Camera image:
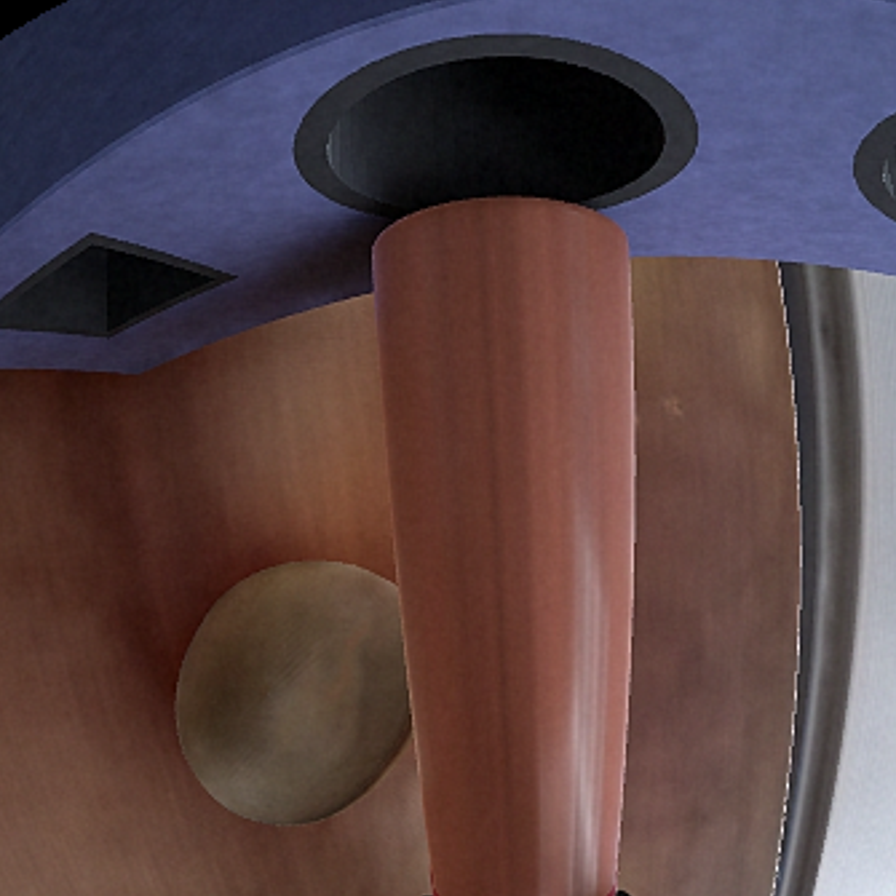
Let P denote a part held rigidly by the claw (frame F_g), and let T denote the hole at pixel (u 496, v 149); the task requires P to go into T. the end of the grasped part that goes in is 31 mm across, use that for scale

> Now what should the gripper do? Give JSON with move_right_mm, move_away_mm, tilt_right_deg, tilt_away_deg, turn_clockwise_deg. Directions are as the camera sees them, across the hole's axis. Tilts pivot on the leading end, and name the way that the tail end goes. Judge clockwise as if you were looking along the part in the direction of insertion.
{"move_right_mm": 0.4, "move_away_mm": -19.1, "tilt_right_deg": 1, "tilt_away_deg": -6, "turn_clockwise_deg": 0}
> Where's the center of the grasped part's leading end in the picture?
(499, 235)
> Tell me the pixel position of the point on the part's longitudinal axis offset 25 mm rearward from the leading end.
(508, 415)
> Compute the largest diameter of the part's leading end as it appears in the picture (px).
254 px
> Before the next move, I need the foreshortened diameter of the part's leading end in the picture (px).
74 px
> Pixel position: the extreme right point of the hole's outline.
(662, 152)
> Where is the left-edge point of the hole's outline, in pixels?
(332, 170)
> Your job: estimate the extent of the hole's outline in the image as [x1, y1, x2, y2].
[327, 57, 664, 214]
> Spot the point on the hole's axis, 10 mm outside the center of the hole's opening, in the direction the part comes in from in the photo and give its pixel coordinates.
(503, 227)
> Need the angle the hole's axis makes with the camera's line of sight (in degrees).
56.7°
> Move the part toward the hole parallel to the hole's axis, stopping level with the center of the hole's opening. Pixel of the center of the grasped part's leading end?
(498, 224)
